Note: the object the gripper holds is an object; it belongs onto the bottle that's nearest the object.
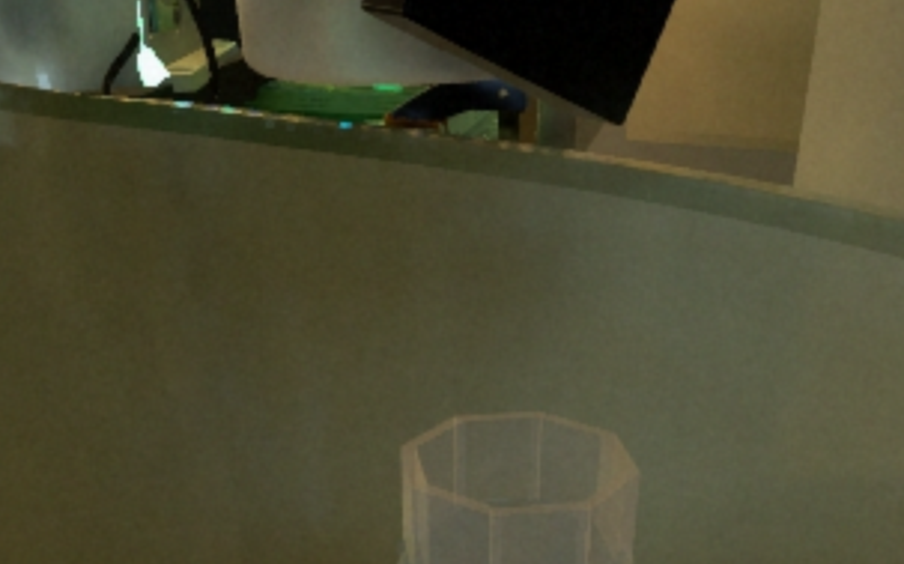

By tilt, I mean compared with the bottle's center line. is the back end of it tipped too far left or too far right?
left
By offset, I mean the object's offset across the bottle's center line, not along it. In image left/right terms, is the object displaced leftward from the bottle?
Yes
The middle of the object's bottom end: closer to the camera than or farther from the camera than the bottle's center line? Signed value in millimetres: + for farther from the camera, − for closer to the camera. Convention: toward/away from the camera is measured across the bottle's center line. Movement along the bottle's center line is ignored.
6.8
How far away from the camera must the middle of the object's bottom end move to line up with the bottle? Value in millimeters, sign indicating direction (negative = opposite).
-6.8
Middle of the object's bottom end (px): (411, 62)
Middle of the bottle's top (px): (517, 458)
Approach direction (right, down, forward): [-0.01, 0.85, 0.52]
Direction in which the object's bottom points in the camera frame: [0.03, 0.86, 0.51]
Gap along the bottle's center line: 34.0 mm
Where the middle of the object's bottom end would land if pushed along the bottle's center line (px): (417, 428)
